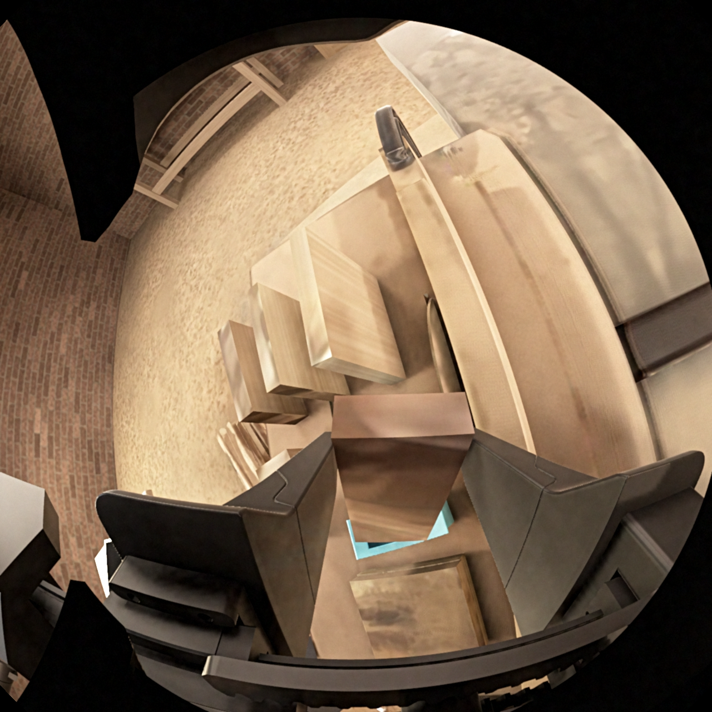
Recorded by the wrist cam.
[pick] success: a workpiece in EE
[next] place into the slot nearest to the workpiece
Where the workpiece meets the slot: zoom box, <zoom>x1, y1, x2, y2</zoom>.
<zoom>200, 332, 580, 712</zoom>
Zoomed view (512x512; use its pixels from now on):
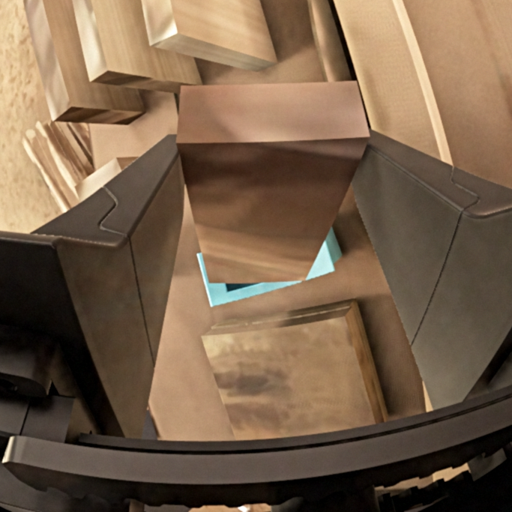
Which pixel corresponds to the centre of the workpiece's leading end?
(256, 266)
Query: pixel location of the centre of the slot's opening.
(262, 267)
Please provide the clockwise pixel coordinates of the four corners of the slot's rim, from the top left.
(218, 263), (298, 240), (307, 270), (226, 293)
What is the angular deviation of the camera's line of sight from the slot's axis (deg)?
2°
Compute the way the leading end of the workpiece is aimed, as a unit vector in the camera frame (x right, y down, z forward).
[0.06, 0.72, 0.69]
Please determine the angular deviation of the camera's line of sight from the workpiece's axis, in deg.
17°
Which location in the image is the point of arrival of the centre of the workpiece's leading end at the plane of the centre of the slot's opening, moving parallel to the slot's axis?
(255, 265)
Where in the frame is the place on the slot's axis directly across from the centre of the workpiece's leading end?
(264, 267)
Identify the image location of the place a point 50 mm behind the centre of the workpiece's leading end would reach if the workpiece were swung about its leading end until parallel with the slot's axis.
(259, 266)
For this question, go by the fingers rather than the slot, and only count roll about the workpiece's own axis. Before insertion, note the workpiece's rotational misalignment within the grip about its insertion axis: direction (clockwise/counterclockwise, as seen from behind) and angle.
Clockwise, 2°
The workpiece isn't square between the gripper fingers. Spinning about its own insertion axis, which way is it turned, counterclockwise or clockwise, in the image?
clockwise
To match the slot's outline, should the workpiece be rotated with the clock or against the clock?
against
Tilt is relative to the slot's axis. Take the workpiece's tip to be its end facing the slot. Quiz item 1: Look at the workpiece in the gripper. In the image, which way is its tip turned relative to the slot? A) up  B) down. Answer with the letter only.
B
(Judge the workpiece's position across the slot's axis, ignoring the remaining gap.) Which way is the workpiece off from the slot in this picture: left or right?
left
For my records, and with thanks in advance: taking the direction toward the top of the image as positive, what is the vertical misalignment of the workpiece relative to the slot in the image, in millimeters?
+0.9 mm
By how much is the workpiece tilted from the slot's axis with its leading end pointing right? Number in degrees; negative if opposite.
-1
